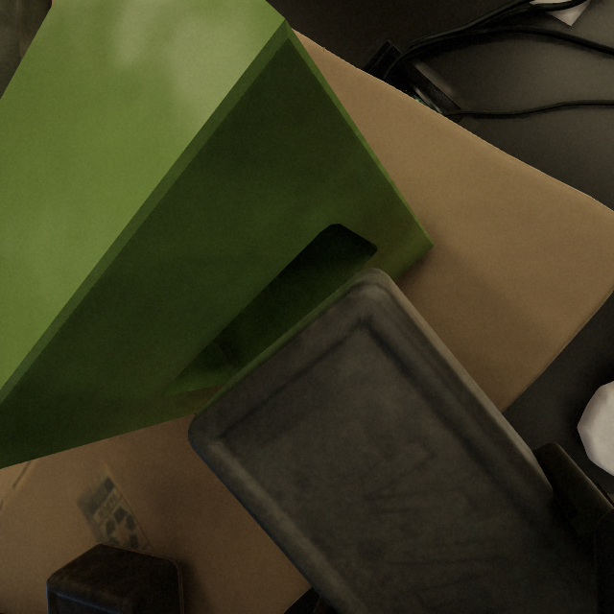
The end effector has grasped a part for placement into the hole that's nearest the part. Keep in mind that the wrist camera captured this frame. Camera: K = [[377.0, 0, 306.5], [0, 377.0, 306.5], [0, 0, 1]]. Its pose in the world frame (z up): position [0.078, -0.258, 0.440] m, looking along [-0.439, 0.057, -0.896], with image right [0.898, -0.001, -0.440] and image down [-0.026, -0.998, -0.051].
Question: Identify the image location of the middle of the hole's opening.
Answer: (274, 319)
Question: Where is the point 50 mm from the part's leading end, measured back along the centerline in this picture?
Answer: (422, 504)
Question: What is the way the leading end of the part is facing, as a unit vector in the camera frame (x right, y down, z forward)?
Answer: [-0.64, -0.77, -0.05]
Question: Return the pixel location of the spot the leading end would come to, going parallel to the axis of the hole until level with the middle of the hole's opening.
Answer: (267, 317)
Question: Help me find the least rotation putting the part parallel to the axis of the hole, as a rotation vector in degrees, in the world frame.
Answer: [-16, -13, 4]
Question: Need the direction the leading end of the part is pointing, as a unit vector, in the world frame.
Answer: [-0.53, 0.76, 0.36]
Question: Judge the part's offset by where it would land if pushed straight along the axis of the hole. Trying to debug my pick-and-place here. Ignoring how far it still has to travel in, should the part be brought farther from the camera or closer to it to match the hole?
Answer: Farther
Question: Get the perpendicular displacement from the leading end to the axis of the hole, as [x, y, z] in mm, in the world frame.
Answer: [-0.5, -0.4, -3.8]
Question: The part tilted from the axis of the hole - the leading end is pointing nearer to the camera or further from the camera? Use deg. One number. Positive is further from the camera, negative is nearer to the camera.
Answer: -21
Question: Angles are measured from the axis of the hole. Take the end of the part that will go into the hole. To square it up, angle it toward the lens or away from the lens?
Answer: Away from the lens
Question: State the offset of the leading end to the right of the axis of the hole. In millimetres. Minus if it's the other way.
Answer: -1
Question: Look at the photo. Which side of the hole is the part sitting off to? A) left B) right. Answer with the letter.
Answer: A
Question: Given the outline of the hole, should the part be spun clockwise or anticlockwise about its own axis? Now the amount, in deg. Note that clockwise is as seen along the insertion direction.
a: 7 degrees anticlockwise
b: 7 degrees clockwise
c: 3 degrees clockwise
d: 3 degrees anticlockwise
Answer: d
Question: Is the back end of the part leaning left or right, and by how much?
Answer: Right, 5°
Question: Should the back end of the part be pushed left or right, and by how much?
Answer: Left, 5°
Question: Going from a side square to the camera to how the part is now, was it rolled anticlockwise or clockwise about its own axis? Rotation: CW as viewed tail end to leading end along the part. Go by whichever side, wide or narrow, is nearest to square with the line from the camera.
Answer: anticlockwise
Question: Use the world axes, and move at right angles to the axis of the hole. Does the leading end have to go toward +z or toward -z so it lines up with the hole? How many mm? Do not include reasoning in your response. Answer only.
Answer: -z, 4 mm
